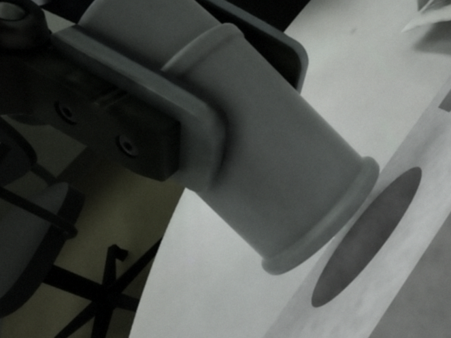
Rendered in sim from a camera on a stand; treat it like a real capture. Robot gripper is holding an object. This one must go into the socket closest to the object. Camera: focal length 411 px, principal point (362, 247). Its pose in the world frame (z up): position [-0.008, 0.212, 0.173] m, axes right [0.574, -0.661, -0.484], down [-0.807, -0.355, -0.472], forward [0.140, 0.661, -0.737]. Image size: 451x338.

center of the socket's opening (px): (363, 235)
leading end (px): (324, 219)
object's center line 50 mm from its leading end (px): (186, 81)
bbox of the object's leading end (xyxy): [270, 165, 382, 278]
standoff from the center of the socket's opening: 11 mm
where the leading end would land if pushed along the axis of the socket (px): (354, 242)
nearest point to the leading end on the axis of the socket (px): (332, 211)

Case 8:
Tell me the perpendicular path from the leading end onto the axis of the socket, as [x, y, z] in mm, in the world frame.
[2.4, -4.3, 3.0]

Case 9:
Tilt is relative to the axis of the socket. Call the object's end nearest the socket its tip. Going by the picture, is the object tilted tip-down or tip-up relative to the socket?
tip-down

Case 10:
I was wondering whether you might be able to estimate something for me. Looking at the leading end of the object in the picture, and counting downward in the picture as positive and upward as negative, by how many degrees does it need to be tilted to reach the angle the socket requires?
-7.6°

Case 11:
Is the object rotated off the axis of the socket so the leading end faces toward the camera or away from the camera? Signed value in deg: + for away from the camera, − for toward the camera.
8.5

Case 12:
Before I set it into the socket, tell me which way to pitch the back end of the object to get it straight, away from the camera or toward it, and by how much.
Away from the camera by 8.5°

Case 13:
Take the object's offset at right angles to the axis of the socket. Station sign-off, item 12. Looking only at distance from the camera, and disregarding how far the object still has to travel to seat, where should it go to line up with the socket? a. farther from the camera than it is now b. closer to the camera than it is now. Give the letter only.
b

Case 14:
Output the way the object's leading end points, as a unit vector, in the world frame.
[-0.11, -0.43, -0.89]

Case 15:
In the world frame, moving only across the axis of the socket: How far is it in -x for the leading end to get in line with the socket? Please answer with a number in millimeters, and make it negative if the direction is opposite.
-2
